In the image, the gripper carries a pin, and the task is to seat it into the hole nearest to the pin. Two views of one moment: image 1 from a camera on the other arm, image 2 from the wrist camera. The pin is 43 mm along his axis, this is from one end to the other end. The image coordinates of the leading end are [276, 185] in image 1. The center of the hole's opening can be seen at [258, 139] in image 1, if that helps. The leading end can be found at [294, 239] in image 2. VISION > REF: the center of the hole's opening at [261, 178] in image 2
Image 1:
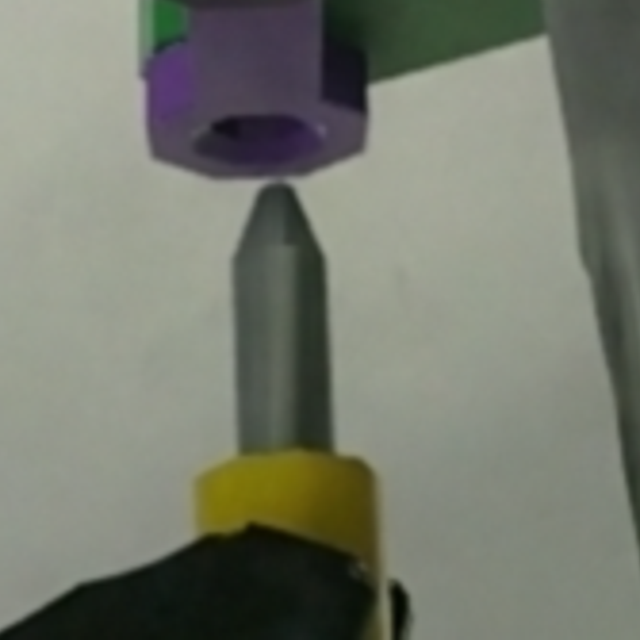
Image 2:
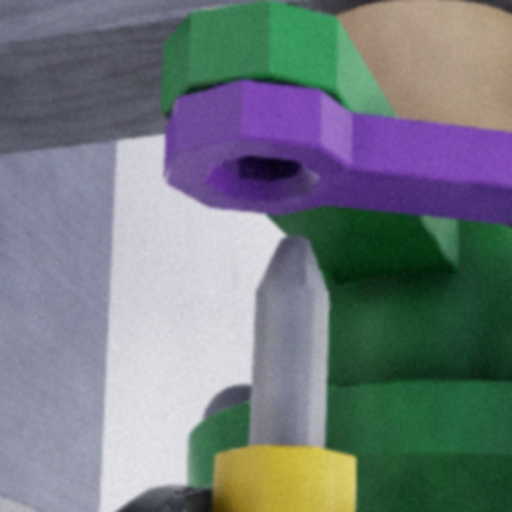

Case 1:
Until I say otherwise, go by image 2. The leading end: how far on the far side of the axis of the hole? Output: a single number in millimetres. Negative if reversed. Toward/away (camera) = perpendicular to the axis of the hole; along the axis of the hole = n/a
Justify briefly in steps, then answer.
Image 2: leading end at [294, 239], hole at [261, 178]
Image 1: leading end at [276, 185], hole at [258, 139]
Let g be the gap along the axis, d the offset away from image 2's camera, and s the offset to the right in image 2
s ≈ 3.3 mm
In image 2 it looks 5.7 mm out along the axis: 0.93 g + 0.38 d = 5.7
In image 1 it looks 1.3 mm across the axis (right is positive): 0.98 d - 0.2 s = 1.3
Solving: g = 5.3 mm, d = 2.0 mm
Answer: 2.0
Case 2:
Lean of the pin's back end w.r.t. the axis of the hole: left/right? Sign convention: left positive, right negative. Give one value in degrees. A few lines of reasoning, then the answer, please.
Leading end at [294, 239]
20 mm back along its center line: [287, 439]
If it were straight, that would be at [291, 439]
The difference has a component of 4.0 px left
At about 10.64 px/mm, that's 4.0 / 10.64 = 0.4 mm
Its back end leans asin(0.4 / 20) = 1° that way, so its leading end points right
Answer: 1
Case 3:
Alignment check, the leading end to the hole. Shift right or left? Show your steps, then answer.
Leading end at [294, 239], hole at [261, 178]
Gap along the axis ≈ 5.4 mm
Pushed straight in, it lands at [295, 187]
Its miss has a component of 34.2 px right
Scale that way ≈ 10.27 px/mm
Offset = 34.2 / 10.27 = 3.3 mm
Answer: Left
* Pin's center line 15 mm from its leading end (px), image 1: [283, 378]
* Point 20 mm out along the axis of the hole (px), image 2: [257, 378]
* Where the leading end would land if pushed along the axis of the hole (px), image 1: [273, 120]
